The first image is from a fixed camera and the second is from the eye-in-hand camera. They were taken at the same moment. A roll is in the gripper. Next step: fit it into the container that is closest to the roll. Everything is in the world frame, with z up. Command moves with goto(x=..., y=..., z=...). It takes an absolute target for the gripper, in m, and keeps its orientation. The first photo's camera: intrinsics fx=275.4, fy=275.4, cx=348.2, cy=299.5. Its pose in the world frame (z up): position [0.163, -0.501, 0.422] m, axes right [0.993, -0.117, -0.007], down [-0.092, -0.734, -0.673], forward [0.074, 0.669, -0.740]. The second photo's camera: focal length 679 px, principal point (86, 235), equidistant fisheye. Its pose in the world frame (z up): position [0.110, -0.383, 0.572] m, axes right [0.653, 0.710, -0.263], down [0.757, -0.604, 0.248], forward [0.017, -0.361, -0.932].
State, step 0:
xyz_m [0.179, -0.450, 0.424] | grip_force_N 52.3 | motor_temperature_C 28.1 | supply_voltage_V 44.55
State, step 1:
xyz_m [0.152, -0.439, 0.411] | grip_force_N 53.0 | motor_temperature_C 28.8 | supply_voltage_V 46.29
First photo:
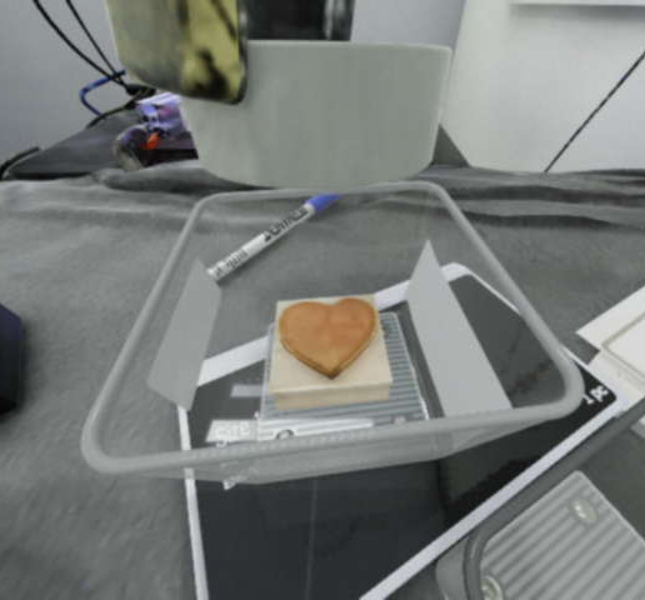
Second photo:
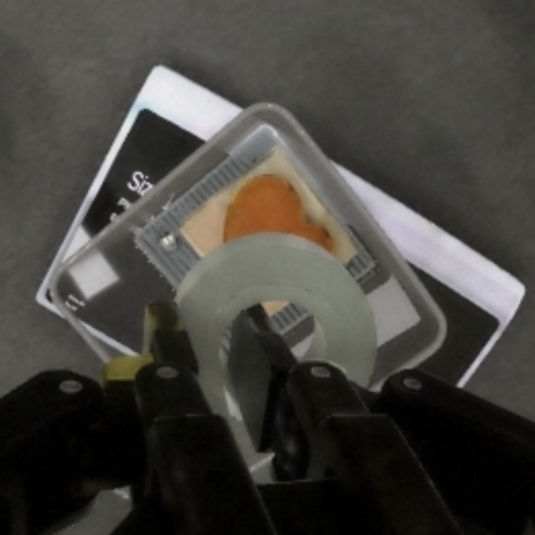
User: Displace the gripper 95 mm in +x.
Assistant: goto(x=0.247, y=-0.439, z=0.411)

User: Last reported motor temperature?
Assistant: 28.8 C
